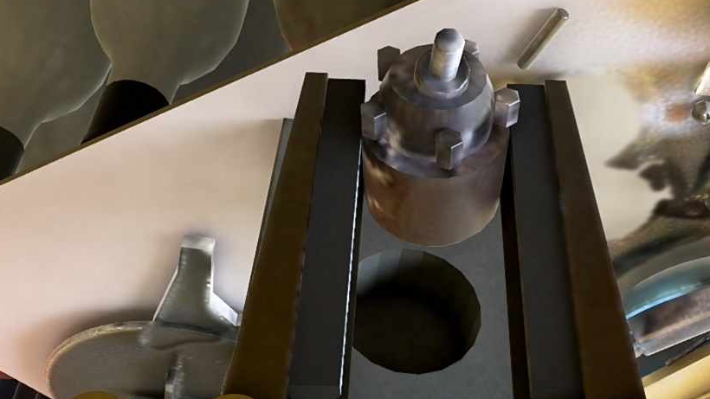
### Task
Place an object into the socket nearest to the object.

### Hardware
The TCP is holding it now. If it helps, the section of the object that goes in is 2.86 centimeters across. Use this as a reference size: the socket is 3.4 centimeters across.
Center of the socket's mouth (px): (410, 307)
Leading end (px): (431, 198)
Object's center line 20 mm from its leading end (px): (435, 133)
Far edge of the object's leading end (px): (444, 152)
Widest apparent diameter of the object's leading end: 129 px
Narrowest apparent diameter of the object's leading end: 99 px
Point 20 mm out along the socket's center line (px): (424, 258)
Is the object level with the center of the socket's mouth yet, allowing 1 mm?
No
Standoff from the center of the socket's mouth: 29 mm
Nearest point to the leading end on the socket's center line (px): (431, 232)
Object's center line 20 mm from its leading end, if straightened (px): (449, 133)
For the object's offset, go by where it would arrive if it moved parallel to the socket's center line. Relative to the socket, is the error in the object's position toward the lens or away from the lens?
Away from the lens
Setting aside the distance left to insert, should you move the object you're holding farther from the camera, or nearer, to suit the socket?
Nearer
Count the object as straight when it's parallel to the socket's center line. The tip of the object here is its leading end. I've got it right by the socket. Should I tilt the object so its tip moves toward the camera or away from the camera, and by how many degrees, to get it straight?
Tip toward the camera, 2.2°
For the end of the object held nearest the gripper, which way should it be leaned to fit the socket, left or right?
right
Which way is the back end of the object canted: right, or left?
It's canted left.
